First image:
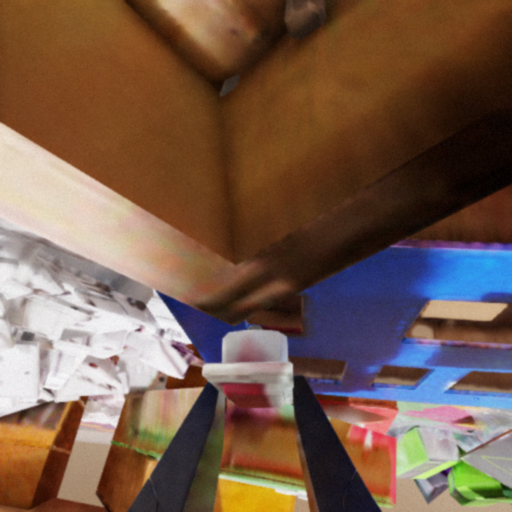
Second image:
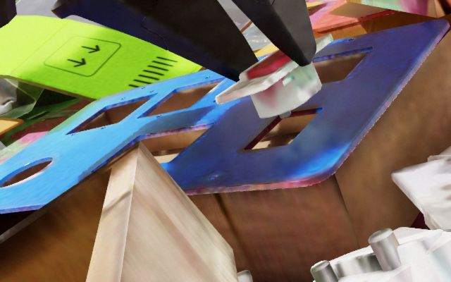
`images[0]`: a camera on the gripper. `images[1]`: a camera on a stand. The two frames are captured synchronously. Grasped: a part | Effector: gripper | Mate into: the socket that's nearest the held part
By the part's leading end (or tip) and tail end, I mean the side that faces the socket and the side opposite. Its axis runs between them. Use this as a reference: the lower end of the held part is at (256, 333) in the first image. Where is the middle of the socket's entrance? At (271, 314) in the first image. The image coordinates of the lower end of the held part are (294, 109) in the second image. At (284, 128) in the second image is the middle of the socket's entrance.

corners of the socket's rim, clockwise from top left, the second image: (242, 150), (281, 114), (324, 107), (288, 144)
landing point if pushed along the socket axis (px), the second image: (299, 122)
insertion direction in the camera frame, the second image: [0.35, 0.89, 0.30]

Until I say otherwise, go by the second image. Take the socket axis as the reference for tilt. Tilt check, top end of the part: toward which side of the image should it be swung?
Right

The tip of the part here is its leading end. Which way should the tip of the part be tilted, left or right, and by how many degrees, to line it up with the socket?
Left, 4.0 degrees
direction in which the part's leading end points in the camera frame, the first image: [-0.01, -0.88, 0.47]
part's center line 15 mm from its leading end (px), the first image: (257, 379)

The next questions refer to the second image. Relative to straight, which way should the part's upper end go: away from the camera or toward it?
Its upper end should go toward the camera.

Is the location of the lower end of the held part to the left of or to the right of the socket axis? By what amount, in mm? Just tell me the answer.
6.1 mm right

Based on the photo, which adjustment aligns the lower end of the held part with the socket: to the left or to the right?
left
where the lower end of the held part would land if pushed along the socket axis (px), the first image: (258, 317)
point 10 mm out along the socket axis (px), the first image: (268, 343)

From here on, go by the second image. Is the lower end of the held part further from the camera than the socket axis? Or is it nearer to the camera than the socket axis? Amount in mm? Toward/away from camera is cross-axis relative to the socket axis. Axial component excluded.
0.5 mm further
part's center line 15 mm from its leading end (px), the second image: (279, 73)
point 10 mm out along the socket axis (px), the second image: (276, 104)
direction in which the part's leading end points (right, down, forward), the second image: [0.41, 0.89, 0.19]
